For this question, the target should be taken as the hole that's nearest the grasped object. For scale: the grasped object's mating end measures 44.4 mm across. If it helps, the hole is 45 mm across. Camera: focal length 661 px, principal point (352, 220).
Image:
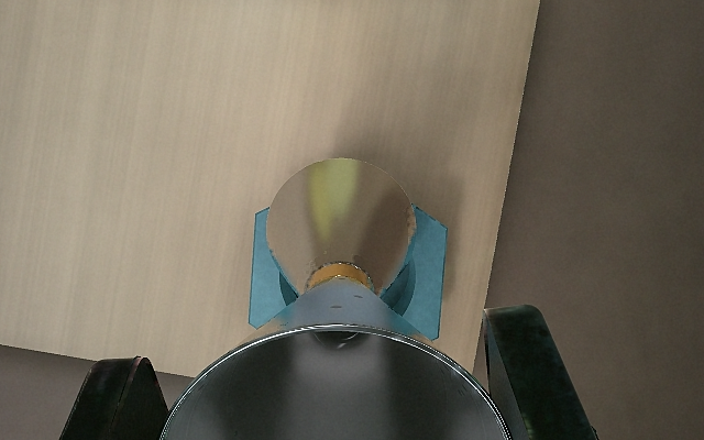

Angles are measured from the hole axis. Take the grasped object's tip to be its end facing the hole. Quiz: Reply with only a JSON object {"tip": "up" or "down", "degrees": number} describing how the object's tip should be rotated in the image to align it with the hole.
{"tip": "down", "degrees": 13}

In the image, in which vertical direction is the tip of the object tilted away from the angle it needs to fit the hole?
Up

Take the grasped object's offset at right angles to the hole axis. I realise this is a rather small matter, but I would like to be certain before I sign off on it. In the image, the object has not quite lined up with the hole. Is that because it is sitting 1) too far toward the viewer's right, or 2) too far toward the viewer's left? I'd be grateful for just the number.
2

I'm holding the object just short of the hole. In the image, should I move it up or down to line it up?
down
